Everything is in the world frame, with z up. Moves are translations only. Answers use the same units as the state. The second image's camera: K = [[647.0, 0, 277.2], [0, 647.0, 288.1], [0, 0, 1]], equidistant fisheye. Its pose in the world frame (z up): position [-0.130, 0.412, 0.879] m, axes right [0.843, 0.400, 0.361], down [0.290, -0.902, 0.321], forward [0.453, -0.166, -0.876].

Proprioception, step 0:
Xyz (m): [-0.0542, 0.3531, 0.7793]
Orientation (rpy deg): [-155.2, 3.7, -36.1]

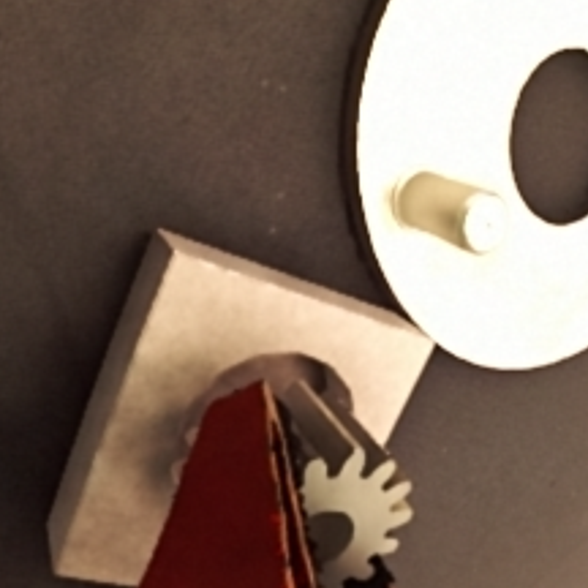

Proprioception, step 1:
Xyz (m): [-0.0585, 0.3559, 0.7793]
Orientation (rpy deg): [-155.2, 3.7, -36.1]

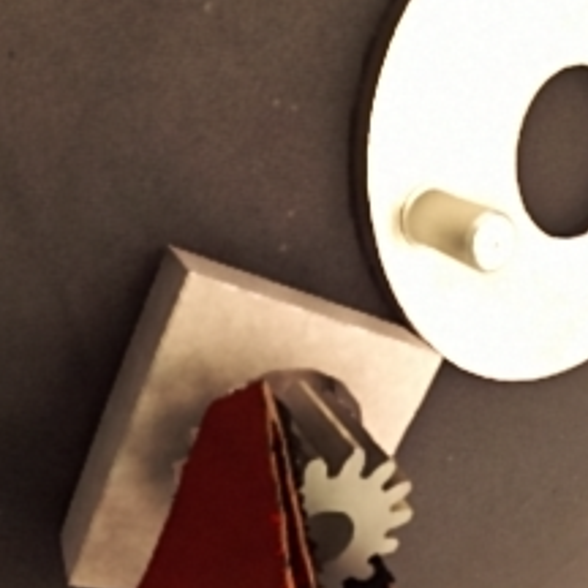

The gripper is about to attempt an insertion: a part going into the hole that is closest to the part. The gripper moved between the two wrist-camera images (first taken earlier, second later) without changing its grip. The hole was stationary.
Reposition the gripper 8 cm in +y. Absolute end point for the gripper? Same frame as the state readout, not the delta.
[-0.0585, 0.4359, 0.7793]
